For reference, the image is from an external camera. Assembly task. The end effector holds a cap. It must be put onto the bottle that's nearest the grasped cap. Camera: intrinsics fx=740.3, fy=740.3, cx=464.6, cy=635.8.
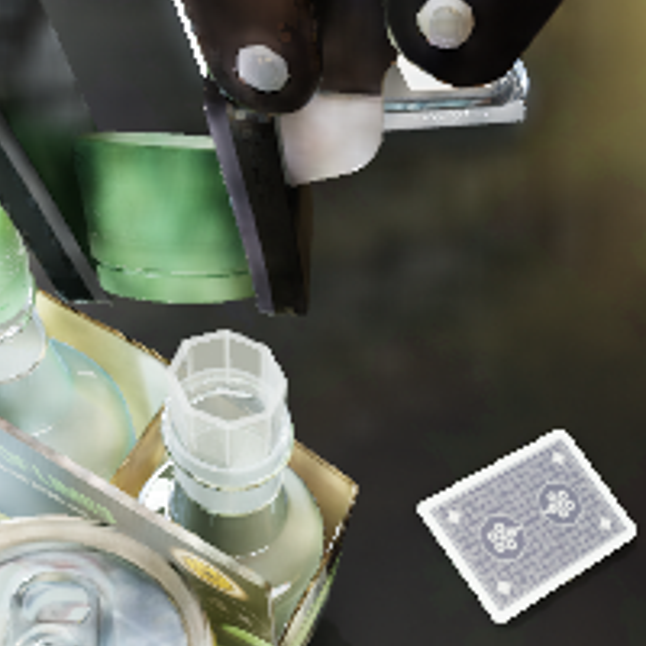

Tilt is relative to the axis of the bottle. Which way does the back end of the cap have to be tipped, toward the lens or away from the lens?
Toward the lens

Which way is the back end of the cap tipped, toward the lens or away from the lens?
Away from the lens

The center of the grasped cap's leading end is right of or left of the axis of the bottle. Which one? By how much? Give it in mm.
Left, 5.6 mm

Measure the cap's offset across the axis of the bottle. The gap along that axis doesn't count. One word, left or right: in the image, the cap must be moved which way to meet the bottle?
right

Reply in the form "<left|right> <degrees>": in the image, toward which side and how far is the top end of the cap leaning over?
left 4

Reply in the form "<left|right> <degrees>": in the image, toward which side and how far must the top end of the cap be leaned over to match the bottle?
right 4

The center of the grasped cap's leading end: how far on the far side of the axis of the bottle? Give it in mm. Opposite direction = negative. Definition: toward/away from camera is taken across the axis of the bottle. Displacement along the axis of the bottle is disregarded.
3.1

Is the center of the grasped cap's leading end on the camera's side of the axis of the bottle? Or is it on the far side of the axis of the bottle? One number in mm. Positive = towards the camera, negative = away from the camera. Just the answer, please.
-3.1

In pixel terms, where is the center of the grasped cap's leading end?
x=186, y=283

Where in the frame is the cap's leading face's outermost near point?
x=181, y=303

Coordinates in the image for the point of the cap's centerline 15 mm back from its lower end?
x=171, y=170

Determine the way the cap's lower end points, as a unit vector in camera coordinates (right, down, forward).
[-0.07, 0.80, 0.59]

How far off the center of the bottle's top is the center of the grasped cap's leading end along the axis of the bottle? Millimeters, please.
19.5 mm

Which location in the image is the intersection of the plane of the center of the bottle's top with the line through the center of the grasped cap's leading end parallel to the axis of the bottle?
x=193, y=362
